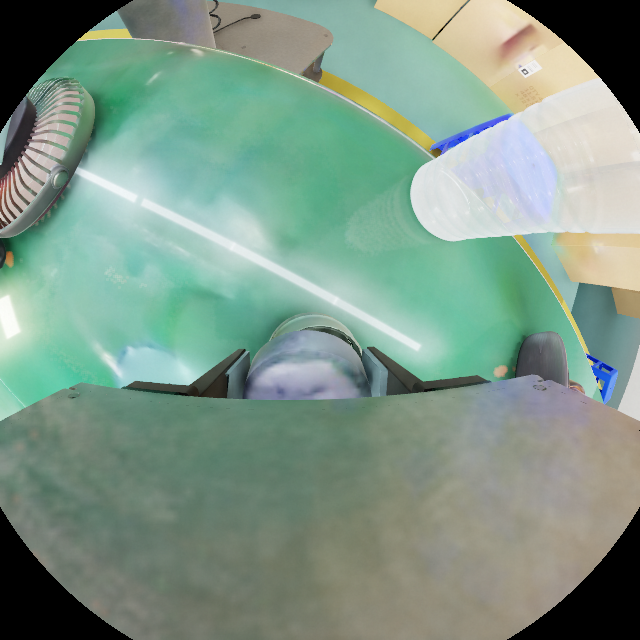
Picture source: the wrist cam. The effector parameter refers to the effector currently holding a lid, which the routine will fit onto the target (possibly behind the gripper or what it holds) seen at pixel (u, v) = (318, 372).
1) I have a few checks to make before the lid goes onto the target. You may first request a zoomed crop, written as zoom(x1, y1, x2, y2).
zoom(220, 270, 420, 470)
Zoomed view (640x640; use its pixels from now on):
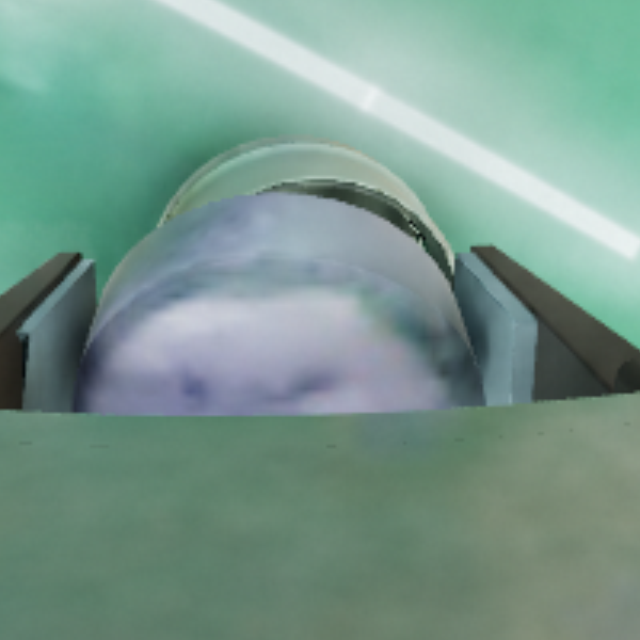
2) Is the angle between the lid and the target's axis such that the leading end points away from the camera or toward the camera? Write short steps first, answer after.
Leading end at (277,358)
10 mm back along its center line: (278,397)
If it were straight, that would be at (285,384)
The difference has a component of 10.9 px away from the camera
At about 5.61 px/mm, that's 10.9 / 5.61 = 1.9 mm
Its rear end leans asin(1.9 / 10) = 11° that way, so its leading end points toward the camera
=> Toward
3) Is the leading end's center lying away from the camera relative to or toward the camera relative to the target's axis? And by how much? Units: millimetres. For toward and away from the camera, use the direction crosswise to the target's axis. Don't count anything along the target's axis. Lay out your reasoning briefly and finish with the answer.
Leading end at (277,358), target at (314,327)
Gap along the axis ≈ 12.8 mm
Pushed straight on, it lands at (269,329)
Its miss has a component of 13.5 px toward the camera
Scale that way ≈ 5.0 px/mm
Offset = 13.5 / 5.0 = 2.7 mm
=> Toward, 2.7 mm
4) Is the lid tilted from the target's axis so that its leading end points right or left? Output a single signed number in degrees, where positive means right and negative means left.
11
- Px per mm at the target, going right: 5.5
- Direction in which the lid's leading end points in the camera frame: [-0.05, -0.42, 0.91]
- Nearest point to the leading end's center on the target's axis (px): (326,355)
